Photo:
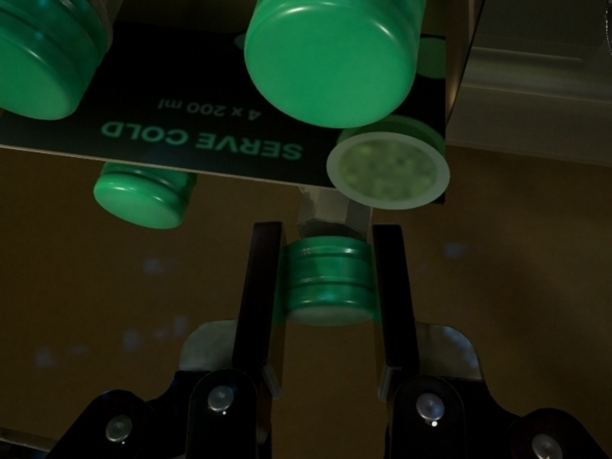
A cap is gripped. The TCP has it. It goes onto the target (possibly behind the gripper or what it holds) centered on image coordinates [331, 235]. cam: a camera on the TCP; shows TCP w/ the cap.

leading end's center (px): (327, 253)
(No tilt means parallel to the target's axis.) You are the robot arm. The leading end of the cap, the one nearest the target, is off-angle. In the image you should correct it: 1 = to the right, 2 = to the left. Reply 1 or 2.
1
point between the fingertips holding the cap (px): (328, 244)
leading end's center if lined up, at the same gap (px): (328, 252)
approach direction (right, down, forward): [0.19, -0.89, 0.40]
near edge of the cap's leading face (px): (331, 234)
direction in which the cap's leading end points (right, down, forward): [0.02, -0.91, 0.41]
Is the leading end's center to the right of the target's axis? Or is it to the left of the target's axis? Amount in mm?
left, 0.2 mm
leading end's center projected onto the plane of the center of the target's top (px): (330, 236)
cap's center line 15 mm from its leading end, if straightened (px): (317, 307)
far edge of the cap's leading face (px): (325, 268)
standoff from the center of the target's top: 5.1 mm
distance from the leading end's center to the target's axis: 0.5 mm
